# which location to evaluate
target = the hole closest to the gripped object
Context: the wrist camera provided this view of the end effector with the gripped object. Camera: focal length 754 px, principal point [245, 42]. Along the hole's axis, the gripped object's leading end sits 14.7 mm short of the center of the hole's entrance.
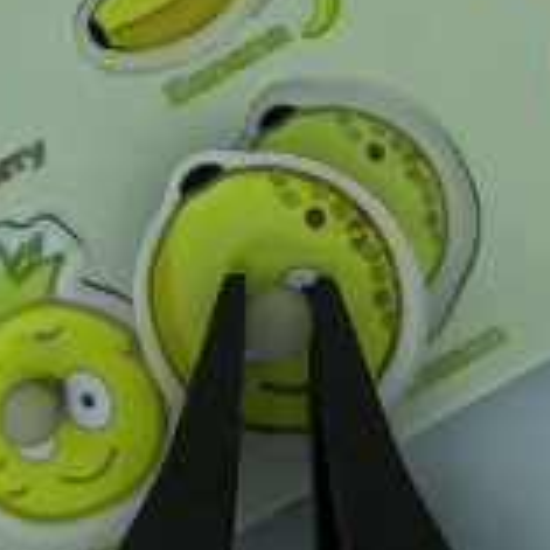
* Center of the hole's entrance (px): [347, 218]
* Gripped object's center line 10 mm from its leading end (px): [279, 316]
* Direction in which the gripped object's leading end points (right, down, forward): [0.02, 0.07, 1.00]
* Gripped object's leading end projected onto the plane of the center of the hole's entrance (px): [276, 272]
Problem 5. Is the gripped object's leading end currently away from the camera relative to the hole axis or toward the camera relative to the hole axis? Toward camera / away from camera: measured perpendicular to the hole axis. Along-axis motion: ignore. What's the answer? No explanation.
Away
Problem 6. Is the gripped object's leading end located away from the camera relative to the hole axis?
Yes
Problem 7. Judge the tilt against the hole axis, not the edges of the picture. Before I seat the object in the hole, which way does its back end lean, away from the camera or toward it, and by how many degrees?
Toward the camera, by 4.1 degrees.
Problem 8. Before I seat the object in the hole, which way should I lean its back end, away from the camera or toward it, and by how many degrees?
Away from the camera, by 4.1 degrees.
